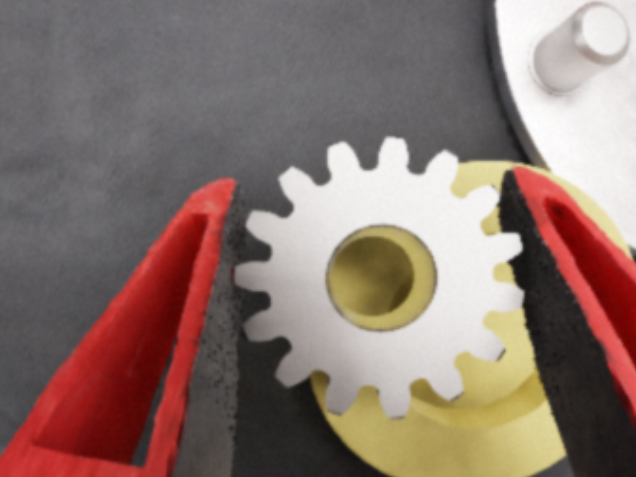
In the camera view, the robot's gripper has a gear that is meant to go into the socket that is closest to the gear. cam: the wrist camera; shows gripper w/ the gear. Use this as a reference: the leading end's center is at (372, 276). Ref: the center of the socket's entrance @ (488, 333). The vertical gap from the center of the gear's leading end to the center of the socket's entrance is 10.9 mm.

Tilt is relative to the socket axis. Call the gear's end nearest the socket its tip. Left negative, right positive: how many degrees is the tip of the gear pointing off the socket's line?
3.7°
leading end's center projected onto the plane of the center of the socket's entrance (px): (366, 271)
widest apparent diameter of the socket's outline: 207 px
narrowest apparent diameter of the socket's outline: 186 px

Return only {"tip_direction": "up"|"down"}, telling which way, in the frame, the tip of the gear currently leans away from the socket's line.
{"tip_direction": "down"}
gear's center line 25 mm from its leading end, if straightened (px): (392, 291)
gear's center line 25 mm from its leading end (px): (381, 278)

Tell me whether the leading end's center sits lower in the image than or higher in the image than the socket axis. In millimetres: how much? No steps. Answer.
higher, 14.7 mm

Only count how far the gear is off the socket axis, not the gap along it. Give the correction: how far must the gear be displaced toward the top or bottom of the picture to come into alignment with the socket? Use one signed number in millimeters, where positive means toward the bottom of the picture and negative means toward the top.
+14.7 mm

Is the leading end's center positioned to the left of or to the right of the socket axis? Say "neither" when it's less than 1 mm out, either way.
left
